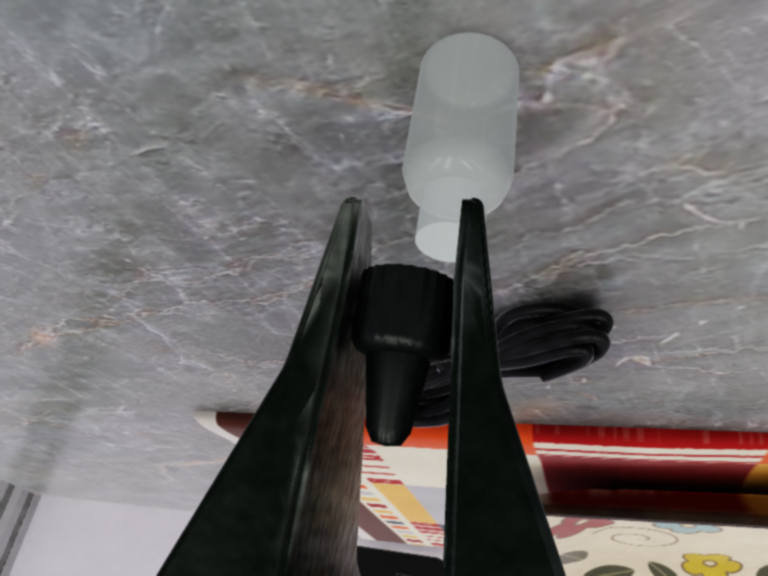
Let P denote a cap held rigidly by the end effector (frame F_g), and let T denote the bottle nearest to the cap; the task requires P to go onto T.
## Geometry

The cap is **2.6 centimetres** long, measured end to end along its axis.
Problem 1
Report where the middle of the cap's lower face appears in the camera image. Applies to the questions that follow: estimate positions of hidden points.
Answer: (409, 280)
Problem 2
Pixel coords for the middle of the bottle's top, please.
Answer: (449, 243)
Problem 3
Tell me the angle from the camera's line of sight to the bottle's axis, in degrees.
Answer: 54 deg
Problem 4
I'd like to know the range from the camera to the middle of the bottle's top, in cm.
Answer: 11.3 cm
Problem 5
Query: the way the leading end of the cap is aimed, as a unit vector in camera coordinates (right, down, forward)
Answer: [0.14, -0.95, 0.29]
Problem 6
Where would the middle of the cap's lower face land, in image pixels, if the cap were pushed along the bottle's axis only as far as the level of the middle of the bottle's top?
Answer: (417, 228)
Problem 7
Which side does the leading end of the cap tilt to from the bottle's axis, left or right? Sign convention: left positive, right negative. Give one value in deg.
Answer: 0
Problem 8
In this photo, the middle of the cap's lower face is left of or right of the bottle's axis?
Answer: Left
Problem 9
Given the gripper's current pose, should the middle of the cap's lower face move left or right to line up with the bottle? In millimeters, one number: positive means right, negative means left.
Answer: 5.7
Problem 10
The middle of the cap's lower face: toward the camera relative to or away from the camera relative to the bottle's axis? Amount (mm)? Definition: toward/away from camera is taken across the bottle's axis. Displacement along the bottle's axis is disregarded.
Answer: Toward, 3.0 mm
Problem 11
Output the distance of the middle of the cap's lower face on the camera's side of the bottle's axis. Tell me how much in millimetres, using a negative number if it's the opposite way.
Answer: 3.0
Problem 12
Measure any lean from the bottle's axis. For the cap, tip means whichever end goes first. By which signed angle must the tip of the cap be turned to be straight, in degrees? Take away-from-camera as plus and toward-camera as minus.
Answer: +14°
